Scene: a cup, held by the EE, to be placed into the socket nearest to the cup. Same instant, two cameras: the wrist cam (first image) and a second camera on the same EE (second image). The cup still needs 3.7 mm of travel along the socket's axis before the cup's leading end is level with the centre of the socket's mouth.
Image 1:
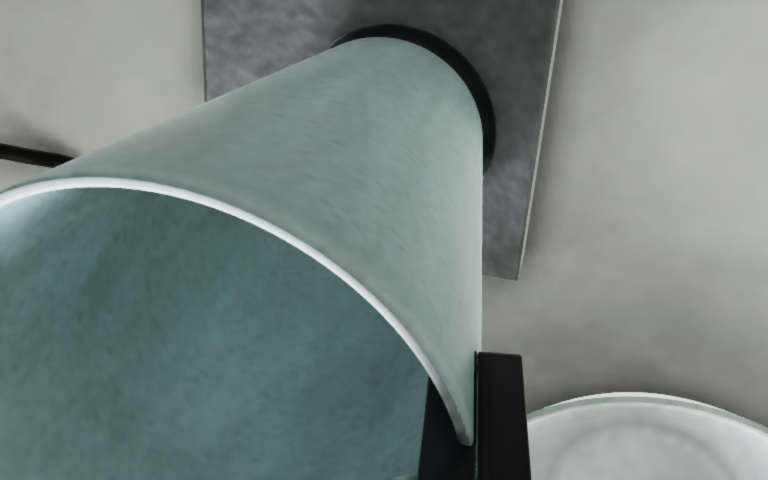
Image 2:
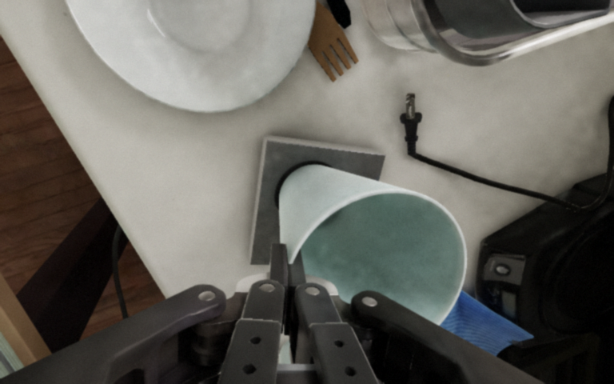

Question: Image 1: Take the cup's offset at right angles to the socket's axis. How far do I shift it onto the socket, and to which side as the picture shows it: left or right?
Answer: 0.9 mm to the right
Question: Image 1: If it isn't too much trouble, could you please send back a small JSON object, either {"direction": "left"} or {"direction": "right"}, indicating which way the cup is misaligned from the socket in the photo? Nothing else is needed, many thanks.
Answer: {"direction": "left"}
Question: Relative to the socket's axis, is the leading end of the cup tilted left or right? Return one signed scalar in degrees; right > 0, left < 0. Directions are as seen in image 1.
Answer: -1
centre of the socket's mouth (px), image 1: (392, 130)
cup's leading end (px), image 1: (385, 132)
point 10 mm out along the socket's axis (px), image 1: (383, 140)
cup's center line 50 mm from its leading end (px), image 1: (334, 210)
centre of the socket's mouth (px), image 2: (310, 195)
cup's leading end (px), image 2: (312, 197)
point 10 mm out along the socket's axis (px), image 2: (313, 199)
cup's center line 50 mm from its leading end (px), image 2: (329, 219)
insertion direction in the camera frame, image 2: [-0.23, -0.36, 0.90]
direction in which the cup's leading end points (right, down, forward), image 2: [-0.22, -0.29, 0.93]
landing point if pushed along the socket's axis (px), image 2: (311, 195)
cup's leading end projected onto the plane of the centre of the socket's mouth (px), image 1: (389, 129)
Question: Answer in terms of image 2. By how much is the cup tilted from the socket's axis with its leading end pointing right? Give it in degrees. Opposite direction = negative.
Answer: 1
